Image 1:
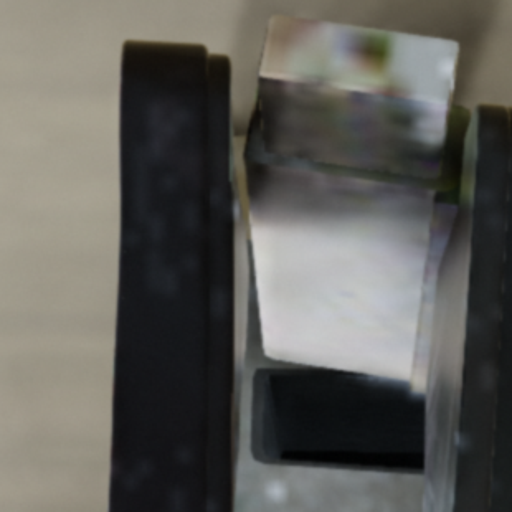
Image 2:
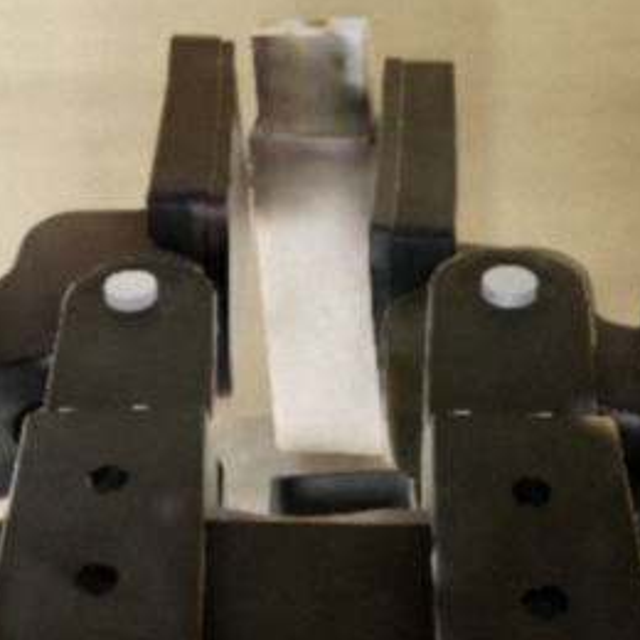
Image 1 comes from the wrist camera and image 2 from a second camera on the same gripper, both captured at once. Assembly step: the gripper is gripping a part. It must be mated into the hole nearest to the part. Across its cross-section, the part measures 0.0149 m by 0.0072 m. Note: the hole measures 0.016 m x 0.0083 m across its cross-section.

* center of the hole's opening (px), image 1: (354, 421)
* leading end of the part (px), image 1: (352, 342)
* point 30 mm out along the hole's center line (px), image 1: (350, 318)
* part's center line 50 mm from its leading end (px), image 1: (360, 85)
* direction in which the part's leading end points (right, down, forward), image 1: [0.02, 0.32, 0.95]
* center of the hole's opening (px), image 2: (346, 498)
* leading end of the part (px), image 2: (341, 442)
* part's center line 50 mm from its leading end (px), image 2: (313, 56)
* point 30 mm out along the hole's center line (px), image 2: (324, 284)
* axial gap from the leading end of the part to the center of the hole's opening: 0.0033 m
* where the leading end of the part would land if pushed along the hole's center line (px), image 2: (343, 463)
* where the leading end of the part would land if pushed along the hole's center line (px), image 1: (352, 353)
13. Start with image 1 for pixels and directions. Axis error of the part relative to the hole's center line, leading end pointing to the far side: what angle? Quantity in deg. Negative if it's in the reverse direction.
-2
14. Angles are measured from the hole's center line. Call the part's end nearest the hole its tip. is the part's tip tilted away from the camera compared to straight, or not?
no
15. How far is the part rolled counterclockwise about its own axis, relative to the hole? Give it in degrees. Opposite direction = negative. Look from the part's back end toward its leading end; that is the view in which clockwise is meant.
-8
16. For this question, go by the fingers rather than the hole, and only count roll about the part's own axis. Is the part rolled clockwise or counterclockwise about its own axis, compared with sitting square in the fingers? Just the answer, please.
clockwise
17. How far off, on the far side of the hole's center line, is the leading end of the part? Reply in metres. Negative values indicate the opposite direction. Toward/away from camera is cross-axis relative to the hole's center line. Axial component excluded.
0.0062
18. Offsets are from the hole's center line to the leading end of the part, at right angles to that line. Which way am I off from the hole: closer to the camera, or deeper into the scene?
Deeper into the scene.
